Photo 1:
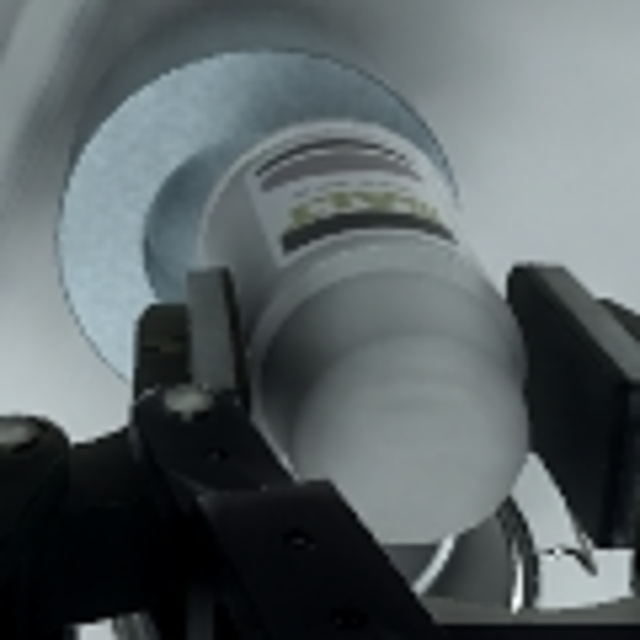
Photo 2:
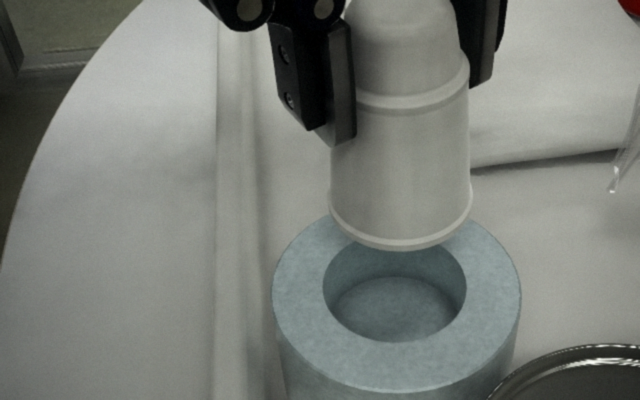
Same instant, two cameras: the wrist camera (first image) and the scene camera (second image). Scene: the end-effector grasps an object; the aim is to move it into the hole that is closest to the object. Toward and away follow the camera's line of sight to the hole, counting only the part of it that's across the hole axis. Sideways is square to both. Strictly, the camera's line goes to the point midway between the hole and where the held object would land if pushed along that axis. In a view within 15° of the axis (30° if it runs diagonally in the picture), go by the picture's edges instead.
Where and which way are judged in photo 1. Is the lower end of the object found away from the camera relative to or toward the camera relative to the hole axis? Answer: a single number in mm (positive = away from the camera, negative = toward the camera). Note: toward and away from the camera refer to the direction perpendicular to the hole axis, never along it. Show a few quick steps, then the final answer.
Photo 1: leading end at (326, 241), hole at (257, 246)
Photo 2: leading end at (399, 199), hole at (393, 283)
Let g be the gap along the axis, d the offset away from photo 1's camera, and s the offset to the right in photo 1
s ≈ 12.4 mm
In photo 1 it looks 2.2 mm out along the axis: 0.38 g + 0.92 d - 0.07 s = 2.2
In photo 2 it looks 26.7 mm out along the axis: 0.65 g - 0.45 d + 0.61 s = 26.7
Solving: g = 24.7 mm, d = -6.9 mm
So: -6.9
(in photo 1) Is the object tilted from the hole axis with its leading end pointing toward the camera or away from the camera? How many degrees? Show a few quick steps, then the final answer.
If it were straight, the object would be seen about 23° from end-on
It's seen about 23° from end-on
Its back end leans 23 - 23 = 0°
So: 0 degrees
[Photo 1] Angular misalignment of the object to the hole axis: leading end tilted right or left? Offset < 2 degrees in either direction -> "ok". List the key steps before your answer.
Leading end at (326, 241)
50 mm back along its center line: (383, 377)
If it were straight, that would be at (384, 376)
The difference has a component of 1.8 px left
At about 7.5 px/mm, that's 1.8 / 7.5 = 0.2 mm
Its back end leans asin(0.2 / 50) = 0° that way
So: ok
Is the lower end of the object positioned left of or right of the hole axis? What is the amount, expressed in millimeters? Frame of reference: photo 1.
12.4 mm right
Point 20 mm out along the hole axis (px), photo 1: (268, 286)
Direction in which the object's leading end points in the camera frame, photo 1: [0.03, -0.30, 0.95]
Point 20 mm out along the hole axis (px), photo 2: (393, 241)
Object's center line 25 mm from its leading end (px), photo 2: (399, 138)
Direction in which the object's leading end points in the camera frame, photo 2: [0.07, 0.72, 0.69]
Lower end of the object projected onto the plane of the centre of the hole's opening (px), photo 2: (399, 252)
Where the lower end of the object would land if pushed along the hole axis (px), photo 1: (306, 196)
